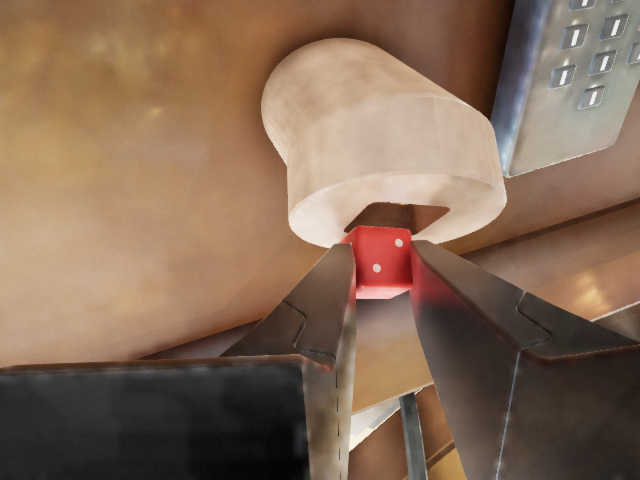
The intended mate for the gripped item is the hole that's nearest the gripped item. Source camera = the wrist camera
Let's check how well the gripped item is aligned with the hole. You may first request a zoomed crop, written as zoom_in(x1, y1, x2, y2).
zoom_in(260, 120, 510, 370)
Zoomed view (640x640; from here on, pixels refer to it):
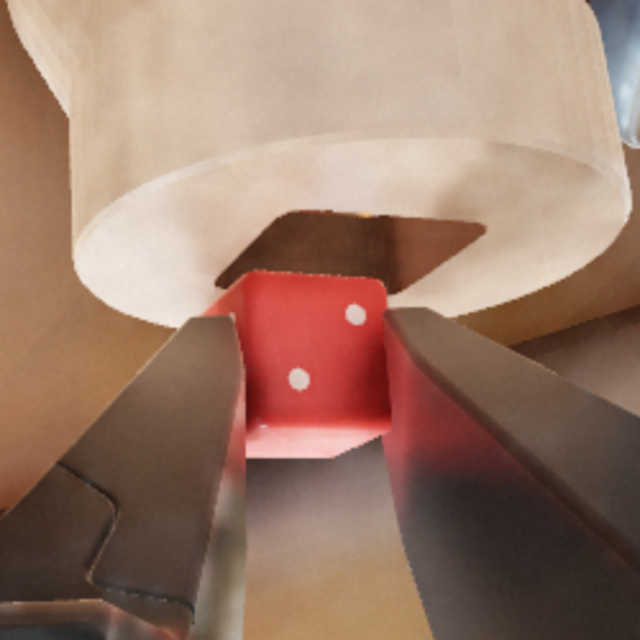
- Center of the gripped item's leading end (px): (287, 294)
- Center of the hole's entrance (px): (344, 258)
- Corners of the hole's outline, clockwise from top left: (284, 207), (500, 223), (392, 298), (206, 288)
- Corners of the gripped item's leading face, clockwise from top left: (190, 314), (245, 263), (391, 273), (322, 321)
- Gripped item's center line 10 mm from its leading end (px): (296, 399)
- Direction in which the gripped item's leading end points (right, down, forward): [-0.05, -0.95, 0.31]

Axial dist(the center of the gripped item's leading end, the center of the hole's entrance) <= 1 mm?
Yes
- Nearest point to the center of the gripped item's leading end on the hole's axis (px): (345, 265)
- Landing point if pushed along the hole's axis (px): (286, 287)

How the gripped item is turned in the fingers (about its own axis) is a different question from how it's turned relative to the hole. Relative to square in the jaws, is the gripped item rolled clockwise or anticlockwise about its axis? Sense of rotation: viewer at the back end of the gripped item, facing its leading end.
Clockwise

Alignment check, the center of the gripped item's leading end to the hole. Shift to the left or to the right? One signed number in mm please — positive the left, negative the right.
-5

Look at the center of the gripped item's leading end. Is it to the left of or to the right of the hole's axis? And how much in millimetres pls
5 mm left

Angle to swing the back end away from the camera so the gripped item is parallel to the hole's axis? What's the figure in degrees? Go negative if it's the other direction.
-0.3

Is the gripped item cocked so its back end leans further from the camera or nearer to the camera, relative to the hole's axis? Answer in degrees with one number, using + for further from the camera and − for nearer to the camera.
0.3

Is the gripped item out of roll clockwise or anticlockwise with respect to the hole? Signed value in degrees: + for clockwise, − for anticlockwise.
1.6

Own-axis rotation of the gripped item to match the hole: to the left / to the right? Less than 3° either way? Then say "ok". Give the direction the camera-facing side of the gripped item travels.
ok

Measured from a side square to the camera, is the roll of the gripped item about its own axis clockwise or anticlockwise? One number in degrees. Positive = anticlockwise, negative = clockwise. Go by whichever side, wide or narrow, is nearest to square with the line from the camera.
-25.6

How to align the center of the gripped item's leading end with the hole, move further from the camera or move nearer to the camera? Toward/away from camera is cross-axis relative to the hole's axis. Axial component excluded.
Nearer

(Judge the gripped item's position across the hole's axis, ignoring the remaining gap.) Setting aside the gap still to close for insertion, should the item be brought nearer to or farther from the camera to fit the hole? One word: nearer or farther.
nearer

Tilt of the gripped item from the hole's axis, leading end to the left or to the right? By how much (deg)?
0.1° left
